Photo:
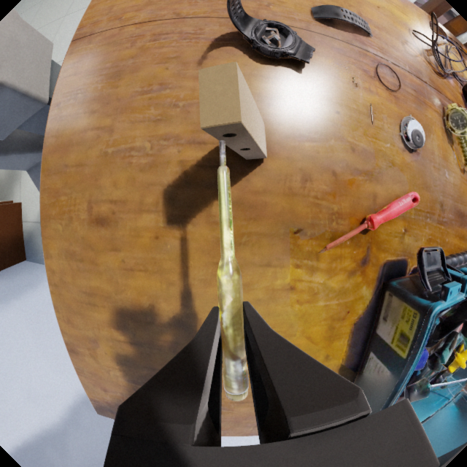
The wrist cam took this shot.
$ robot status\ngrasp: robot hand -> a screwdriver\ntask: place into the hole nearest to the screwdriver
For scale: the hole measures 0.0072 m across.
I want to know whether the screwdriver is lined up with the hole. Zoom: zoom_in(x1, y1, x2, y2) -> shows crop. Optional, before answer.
zoom_in(170, 120, 270, 220)
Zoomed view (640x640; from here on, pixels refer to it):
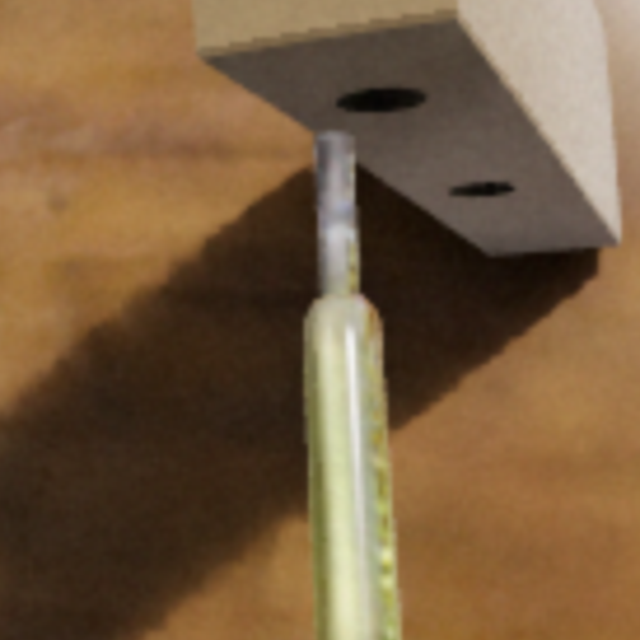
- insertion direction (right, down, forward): [-0.06, -0.98, -0.18]
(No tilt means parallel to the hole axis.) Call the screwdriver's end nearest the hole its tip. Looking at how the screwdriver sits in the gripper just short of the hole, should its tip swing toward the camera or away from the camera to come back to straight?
Its tip should swing 9° toward the camera.
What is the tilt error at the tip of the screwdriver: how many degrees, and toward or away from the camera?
9° away from the camera
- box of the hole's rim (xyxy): [335, 87, 427, 112]
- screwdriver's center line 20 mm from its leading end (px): [344, 377]
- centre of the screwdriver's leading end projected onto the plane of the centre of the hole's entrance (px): [331, 108]
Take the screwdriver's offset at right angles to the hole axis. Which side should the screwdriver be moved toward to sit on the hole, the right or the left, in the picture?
right
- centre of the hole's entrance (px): [381, 100]
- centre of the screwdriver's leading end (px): [332, 134]
